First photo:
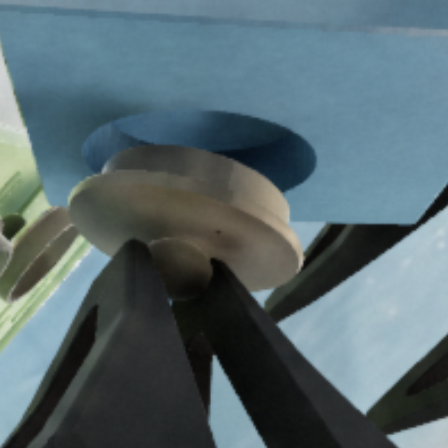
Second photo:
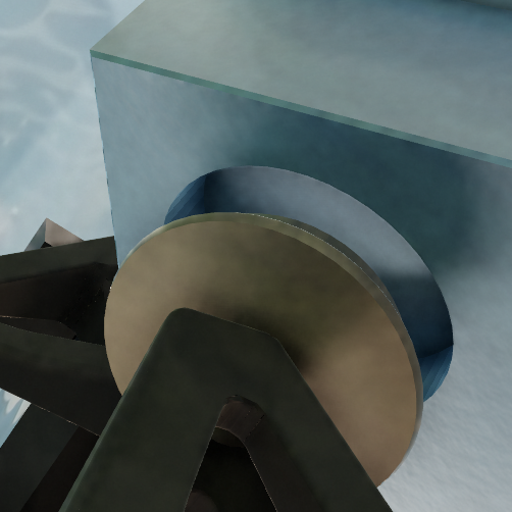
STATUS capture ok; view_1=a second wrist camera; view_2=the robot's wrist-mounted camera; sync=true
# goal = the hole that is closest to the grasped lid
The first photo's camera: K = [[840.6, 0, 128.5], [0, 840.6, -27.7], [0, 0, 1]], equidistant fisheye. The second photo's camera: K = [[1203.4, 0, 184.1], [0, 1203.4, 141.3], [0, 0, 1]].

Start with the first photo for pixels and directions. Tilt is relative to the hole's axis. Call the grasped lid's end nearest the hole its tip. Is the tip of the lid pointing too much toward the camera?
No

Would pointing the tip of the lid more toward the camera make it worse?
No

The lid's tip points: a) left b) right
b

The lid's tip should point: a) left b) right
a
